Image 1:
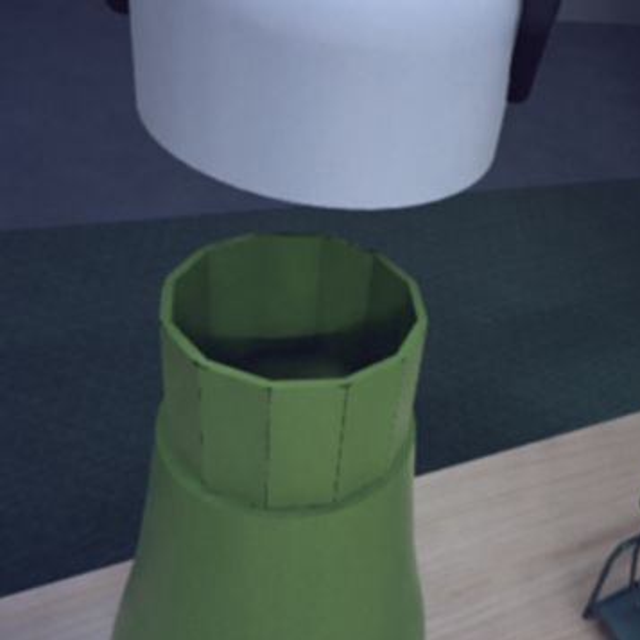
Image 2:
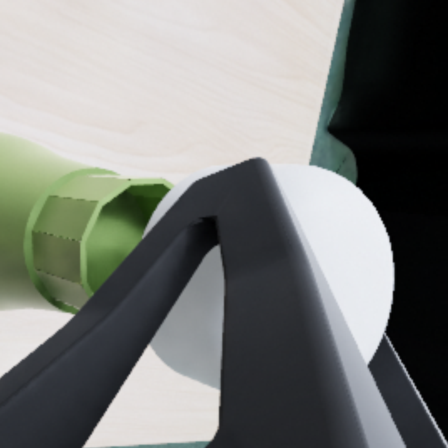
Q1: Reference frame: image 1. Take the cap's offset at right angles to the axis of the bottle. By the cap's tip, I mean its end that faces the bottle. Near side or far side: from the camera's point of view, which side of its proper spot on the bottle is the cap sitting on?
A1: Far side

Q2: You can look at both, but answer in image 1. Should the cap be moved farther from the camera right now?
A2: No

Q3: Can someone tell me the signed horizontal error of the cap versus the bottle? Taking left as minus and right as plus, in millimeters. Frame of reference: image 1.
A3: +2.2 mm

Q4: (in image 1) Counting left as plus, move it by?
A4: 2.2 mm
